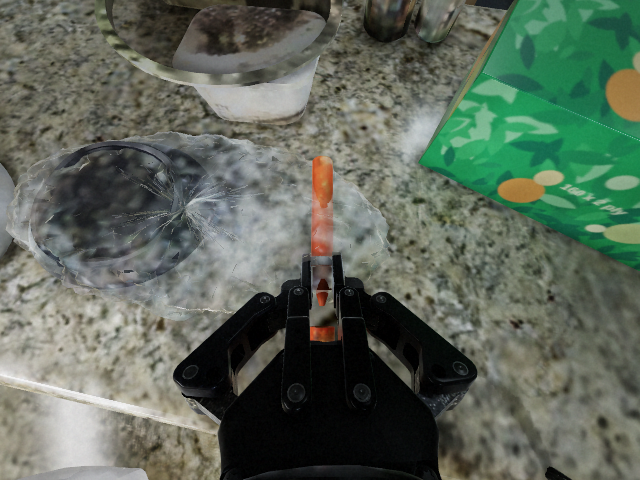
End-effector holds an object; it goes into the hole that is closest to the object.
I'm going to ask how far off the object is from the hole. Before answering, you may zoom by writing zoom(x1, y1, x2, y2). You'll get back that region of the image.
zoom(280, 260, 380, 360)
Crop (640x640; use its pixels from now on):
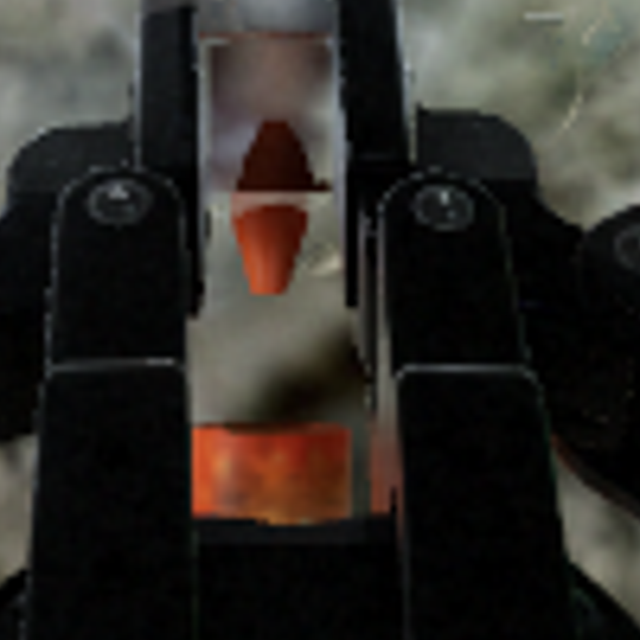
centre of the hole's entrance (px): (270, 427)
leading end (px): (269, 292)
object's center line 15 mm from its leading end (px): (269, 160)
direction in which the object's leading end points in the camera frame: [0.00, 0.98, -0.18]
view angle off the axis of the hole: 86°
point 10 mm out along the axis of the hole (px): (271, 338)
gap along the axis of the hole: 15 mm
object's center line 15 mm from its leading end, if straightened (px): (270, 160)
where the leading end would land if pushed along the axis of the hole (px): (268, 432)
